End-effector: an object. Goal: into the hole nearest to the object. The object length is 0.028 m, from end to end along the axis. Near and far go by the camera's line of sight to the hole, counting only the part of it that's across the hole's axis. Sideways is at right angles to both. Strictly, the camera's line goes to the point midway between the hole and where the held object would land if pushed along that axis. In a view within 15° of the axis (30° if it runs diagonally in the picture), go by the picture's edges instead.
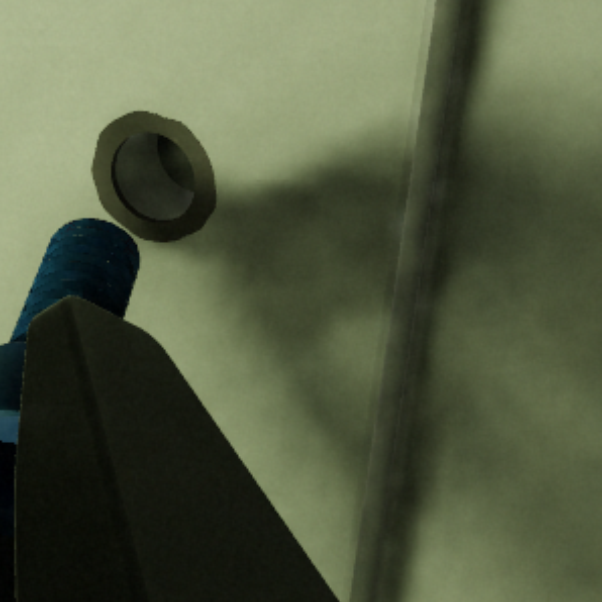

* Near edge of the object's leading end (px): (128, 230)
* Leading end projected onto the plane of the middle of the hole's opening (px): (140, 223)
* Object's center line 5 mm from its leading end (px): (83, 286)
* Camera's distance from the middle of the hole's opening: 13.1 cm
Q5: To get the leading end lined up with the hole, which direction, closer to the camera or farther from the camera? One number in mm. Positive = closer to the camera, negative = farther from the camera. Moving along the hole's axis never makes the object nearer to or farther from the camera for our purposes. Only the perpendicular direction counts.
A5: 4
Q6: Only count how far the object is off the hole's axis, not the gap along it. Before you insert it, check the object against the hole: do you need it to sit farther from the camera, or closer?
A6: Closer
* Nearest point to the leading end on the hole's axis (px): (106, 206)
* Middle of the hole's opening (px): (152, 177)
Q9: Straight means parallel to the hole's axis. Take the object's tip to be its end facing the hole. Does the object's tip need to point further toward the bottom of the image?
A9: Yes
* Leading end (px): (95, 253)
